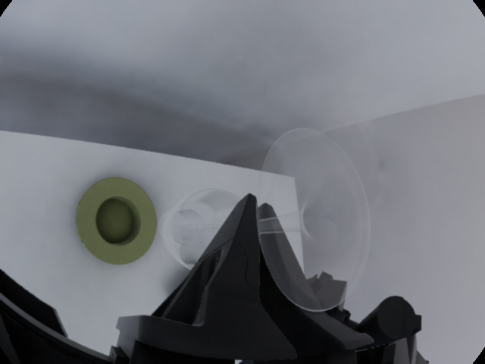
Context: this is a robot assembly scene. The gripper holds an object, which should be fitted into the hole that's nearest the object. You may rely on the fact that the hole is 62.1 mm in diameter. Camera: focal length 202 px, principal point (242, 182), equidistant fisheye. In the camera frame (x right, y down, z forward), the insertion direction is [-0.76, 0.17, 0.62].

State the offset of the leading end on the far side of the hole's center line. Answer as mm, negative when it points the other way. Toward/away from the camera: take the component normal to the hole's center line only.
31.0
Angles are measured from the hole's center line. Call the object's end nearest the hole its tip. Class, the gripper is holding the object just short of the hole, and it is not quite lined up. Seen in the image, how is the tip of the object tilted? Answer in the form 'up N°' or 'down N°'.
down 3°
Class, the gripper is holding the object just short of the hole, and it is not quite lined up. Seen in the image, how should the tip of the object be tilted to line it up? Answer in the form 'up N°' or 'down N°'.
up 3°
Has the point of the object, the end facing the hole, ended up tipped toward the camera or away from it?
Away from it
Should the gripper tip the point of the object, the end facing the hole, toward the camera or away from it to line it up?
Toward the camera
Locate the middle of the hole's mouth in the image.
(118, 221)
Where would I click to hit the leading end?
(193, 233)
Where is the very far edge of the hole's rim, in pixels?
(140, 222)
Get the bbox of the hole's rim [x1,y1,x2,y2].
[95, 196, 140, 245]
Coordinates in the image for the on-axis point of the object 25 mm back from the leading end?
(203, 232)
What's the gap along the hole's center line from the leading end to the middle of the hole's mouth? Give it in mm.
Can't tell exactly from nearly end-on: roughly 107 to 135 mm. A side view would settle it.
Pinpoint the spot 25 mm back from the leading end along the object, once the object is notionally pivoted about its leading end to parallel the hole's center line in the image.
(213, 233)
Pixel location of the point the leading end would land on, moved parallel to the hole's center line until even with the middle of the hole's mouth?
(140, 230)
